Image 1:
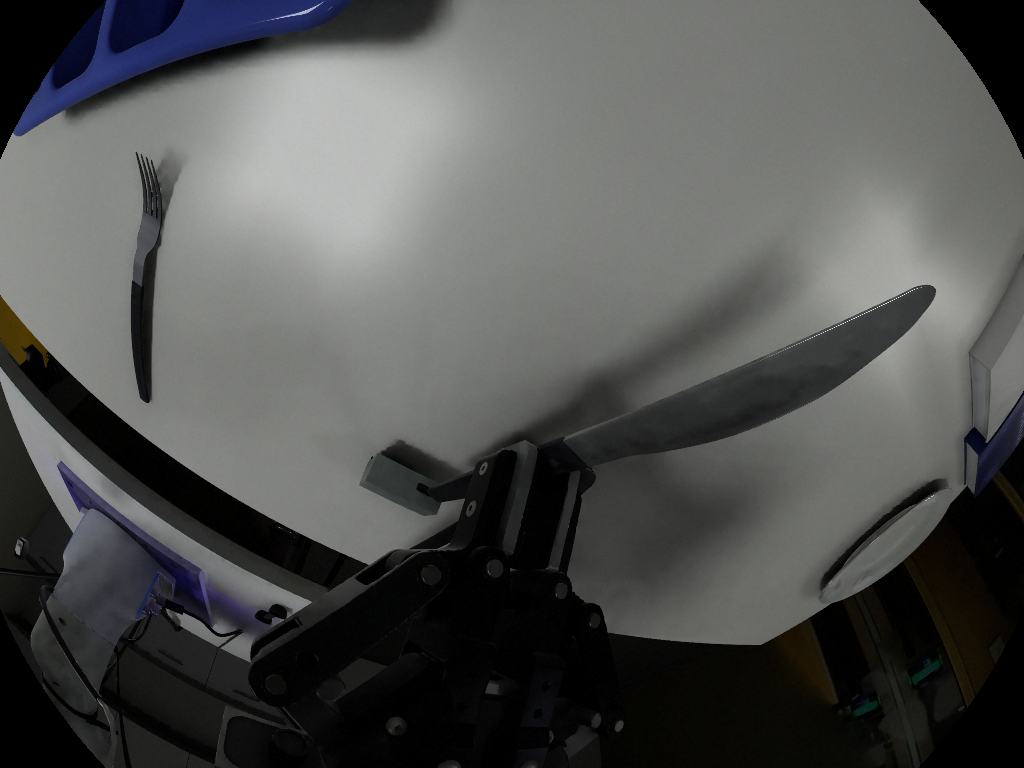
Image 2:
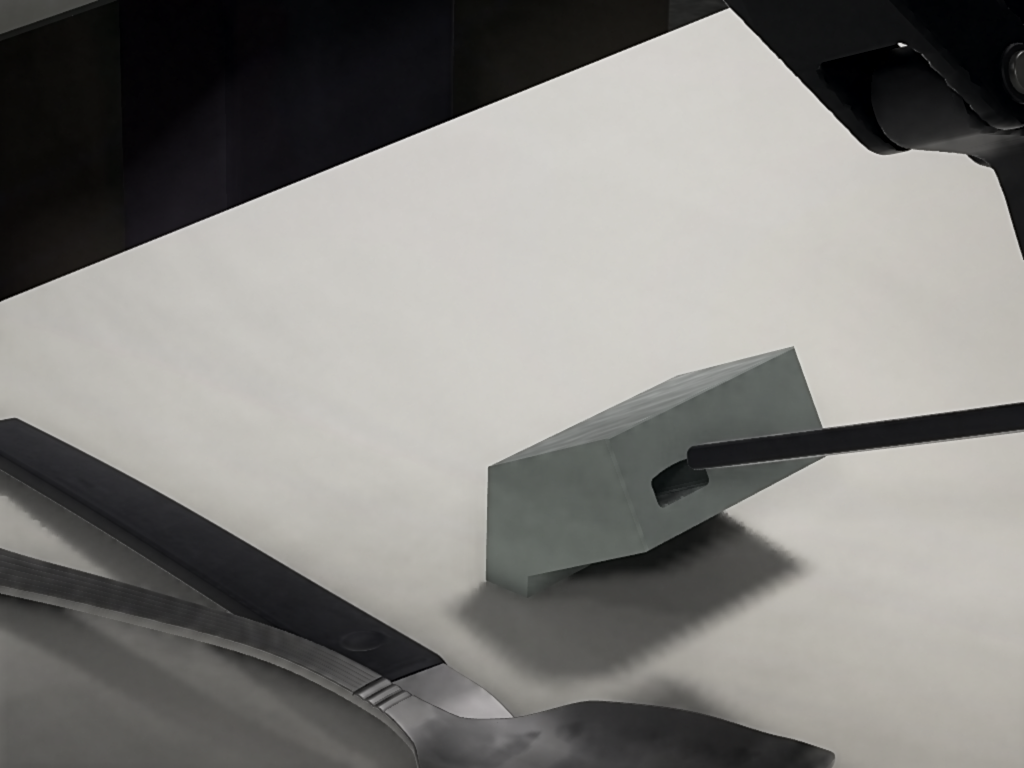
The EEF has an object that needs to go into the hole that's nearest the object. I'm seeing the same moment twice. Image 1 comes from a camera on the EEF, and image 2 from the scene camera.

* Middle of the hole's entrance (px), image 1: (426, 490)
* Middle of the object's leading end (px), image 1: (433, 495)
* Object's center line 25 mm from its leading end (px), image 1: (453, 490)
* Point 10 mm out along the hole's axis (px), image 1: (431, 488)
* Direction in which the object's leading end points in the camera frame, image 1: [-0.57, 0.35, 0.75]
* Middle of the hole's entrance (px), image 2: (679, 480)
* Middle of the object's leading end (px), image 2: (706, 456)
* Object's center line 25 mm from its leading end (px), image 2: (829, 439)
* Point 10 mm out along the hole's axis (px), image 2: (728, 469)
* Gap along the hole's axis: 9 mm
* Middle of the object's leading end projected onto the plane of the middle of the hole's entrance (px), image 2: (662, 466)
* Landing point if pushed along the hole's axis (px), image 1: (428, 497)
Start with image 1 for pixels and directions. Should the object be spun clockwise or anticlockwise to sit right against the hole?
anticlockwise
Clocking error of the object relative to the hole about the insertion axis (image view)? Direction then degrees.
CW 15.5 deg
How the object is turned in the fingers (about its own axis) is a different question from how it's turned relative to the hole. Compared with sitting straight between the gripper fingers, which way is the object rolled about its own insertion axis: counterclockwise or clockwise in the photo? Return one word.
clockwise
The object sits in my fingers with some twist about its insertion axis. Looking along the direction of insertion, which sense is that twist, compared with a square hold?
Clockwise
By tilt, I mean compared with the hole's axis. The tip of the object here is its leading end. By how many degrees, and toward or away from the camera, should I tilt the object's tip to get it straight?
4.9 degrees, away from the camera.
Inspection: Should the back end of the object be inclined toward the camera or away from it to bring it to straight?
The back end should be inclined 4.9° toward the camera.
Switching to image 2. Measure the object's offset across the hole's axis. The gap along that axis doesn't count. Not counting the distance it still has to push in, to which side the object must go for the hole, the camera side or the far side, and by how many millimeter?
To the far side, 3 mm.
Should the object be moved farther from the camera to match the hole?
Yes
